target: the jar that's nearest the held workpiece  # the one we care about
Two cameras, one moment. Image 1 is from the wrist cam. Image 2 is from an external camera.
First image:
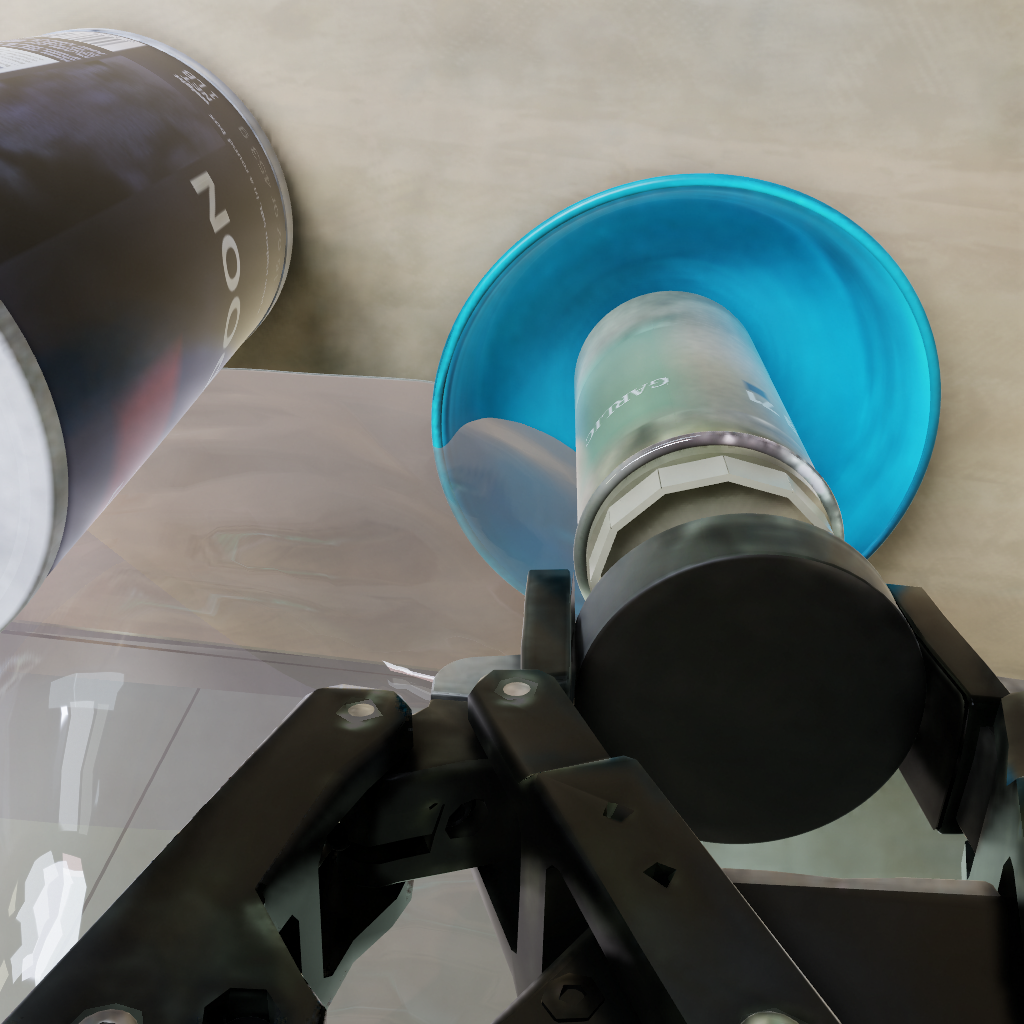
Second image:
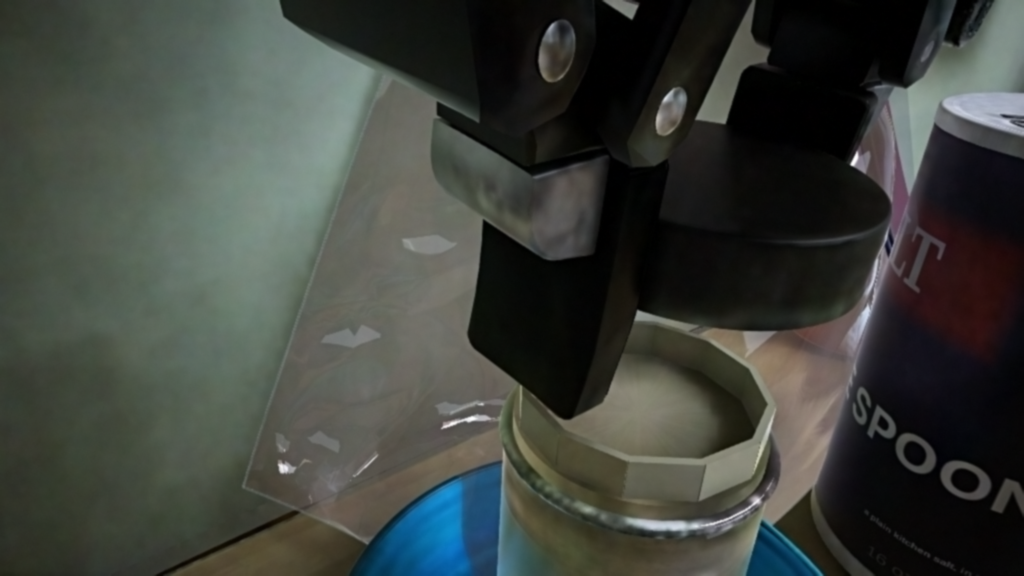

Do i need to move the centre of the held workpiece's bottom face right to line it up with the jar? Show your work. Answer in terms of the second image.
Leading end at (691, 241), jar at (643, 380)
Gap along the axis ≈ 27.2 mm
Pushed straight on, it lands at (665, 387)
Its miss has a component of 22.6 px right
Scale that way ≈ 5.91 px/mm
Offset = 22.6 / 5.91 = 3.8 mm
=> no
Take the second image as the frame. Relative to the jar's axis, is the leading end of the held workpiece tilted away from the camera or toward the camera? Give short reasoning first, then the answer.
If it were straight, the held workpiece would be seen about 69° from end-on
It's seen about 66° from end-on
Its back end leans 69 - 66 = 3° toward the camera, so its leading end points away from the camera
=> away
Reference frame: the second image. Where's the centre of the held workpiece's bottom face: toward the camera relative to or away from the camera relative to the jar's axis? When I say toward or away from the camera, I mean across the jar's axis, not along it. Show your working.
The second image: leading end at (691, 241), jar at (643, 380)
The first image: leading end at (733, 661), jar at (714, 585)
Let g be the gap along the axis, d the offset away from the second image's camera, and s the offset to the right in the second image
s ≈ 3.8 mm
In the second image it looks 22.3 mm out along the axis: 0.84 g + 0.55 d - 0.01 s = 22.3
In the first image it looks -0.1 mm across the axis (right is positive): -0.98 d - 0.22 s = -0.1
Solving: g = 27.1 mm, d = -0.8 mm
=> toward
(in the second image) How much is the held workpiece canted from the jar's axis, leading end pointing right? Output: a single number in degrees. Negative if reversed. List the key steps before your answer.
Leading end at (691, 241)
10 mm back along its center line: (706, 180)
If it were straight, that would be at (702, 179)
The difference has a component of 4.0 px right
At about 6.99 px/mm, that's 4.0 / 6.99 = 0.6 mm
Its back end leans asin(0.6 / 10) = 3° that way, so its leading end points left
=> -3
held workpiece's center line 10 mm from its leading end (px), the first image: (744, 700)
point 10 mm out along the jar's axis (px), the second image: (651, 330)
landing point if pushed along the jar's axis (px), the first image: (710, 567)
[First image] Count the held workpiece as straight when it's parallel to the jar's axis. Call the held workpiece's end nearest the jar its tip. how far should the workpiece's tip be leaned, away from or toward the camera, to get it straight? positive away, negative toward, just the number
-4°
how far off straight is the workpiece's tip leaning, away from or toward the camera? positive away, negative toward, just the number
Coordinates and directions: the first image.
+4°
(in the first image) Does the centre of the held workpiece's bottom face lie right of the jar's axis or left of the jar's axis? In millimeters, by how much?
left, 0.1 mm
